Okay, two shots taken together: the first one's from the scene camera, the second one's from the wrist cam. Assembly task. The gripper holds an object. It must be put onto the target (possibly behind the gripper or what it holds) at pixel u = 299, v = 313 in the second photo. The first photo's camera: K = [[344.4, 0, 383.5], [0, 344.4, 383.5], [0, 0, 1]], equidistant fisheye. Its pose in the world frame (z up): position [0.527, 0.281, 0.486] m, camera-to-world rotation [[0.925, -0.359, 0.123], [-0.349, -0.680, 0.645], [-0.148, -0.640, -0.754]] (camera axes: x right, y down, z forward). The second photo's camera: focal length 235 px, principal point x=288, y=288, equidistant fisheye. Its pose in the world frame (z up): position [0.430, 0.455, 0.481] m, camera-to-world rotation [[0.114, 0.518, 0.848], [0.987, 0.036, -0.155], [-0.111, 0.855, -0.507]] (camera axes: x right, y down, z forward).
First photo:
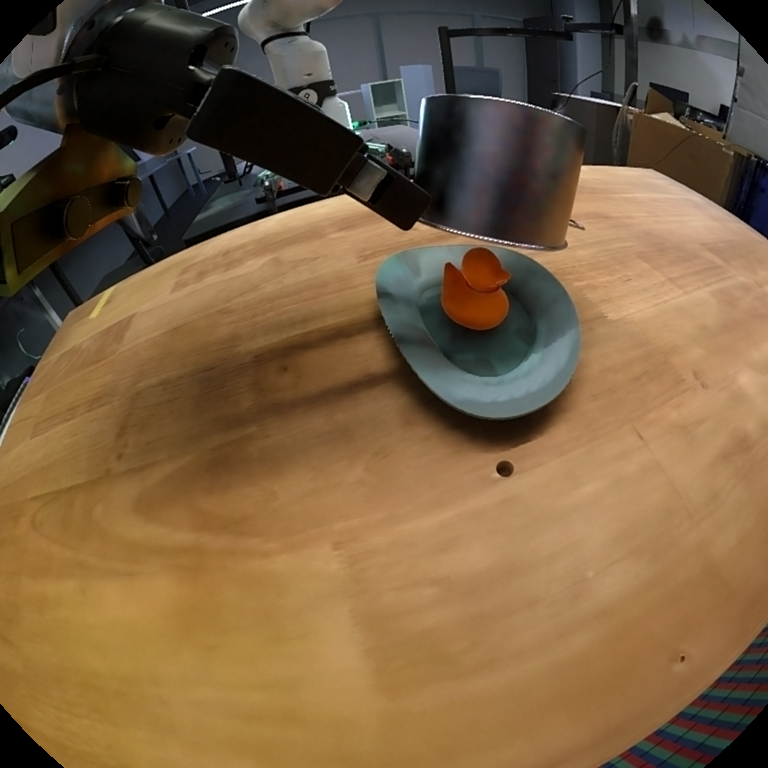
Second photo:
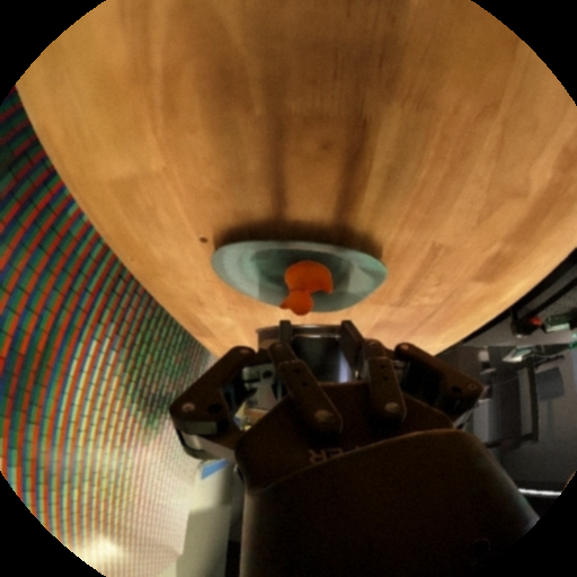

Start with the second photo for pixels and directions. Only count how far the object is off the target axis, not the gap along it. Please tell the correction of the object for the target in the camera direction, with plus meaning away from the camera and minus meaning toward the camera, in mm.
-9 mm

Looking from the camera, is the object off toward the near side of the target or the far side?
Far side

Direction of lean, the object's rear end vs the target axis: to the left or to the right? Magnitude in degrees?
right, 6 degrees

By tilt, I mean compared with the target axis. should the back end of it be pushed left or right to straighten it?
left

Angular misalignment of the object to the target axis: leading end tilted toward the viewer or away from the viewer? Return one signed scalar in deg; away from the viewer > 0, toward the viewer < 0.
-14

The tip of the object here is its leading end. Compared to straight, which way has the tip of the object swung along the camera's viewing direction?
Toward the camera
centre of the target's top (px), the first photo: x=480, y=251
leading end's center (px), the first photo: x=487, y=223
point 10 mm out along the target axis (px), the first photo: x=480, y=235
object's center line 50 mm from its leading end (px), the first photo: x=500, y=141
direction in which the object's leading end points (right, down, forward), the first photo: [-0.06, 0.76, 0.64]
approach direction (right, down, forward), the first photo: [0.15, 0.64, 0.75]
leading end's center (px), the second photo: x=306, y=330
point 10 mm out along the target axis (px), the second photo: x=298, y=323
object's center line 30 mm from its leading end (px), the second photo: x=306, y=362
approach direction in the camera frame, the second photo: [0.11, -0.85, 0.51]
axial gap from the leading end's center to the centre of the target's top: 13 mm
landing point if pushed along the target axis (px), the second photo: x=307, y=318
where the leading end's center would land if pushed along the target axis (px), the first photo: x=487, y=243

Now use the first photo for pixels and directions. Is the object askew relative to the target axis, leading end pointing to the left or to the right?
left

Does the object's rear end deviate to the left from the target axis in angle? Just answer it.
no
